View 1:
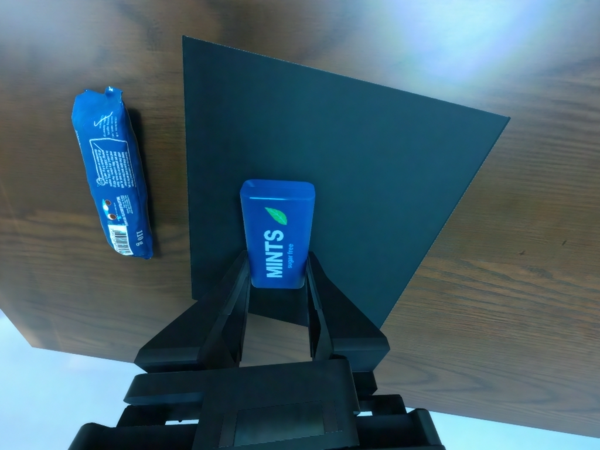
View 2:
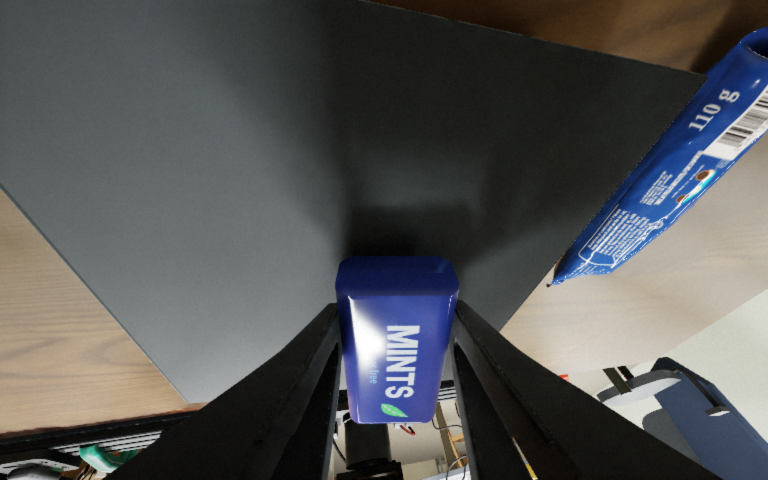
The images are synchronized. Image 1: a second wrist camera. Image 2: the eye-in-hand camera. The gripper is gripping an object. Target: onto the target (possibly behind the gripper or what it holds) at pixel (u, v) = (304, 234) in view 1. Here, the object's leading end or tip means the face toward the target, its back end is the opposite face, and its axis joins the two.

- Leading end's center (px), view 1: [279, 230]
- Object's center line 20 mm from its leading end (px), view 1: [277, 250]
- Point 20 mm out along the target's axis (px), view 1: [302, 249]
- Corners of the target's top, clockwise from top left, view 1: [179, 33], [513, 116], [372, 343], [190, 299]
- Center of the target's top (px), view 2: [350, 302]
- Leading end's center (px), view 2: [392, 327]
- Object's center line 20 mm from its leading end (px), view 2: [394, 368]
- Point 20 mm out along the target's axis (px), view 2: [352, 345]
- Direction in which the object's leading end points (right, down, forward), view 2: [-0.01, -0.51, 0.86]
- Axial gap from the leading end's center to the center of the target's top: 10.3 mm
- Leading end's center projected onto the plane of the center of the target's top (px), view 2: [389, 307]
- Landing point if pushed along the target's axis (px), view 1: [282, 224]
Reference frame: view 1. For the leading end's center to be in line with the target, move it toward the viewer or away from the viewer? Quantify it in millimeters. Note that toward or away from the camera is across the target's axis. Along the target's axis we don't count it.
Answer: Away, 3.7 mm
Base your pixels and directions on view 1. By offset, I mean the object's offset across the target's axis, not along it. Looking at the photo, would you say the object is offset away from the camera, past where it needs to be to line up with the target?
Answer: No
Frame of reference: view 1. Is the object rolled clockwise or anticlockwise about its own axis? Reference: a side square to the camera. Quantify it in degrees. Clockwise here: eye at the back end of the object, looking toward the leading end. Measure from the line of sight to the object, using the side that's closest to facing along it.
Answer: Anticlockwise, 4.2°
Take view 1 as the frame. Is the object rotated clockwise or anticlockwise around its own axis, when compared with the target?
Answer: Anticlockwise
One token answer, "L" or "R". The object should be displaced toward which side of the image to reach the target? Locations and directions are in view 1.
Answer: R
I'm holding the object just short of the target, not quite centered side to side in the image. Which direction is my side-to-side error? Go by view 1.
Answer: Leftward.
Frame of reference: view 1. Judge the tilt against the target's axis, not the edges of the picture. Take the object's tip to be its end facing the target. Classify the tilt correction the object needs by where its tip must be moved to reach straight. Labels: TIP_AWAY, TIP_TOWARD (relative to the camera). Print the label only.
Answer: TIP_AWAY
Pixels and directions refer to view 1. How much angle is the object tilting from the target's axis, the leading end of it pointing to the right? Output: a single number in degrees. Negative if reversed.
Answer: -9.4
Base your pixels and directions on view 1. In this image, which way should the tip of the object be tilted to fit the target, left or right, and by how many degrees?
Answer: Right, 9.4 degrees
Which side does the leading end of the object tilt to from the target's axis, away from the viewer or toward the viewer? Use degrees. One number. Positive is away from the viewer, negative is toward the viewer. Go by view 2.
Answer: 11.6
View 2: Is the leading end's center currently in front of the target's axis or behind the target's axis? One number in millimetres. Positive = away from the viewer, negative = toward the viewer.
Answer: 8.1
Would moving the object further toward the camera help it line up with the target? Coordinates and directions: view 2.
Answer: Yes
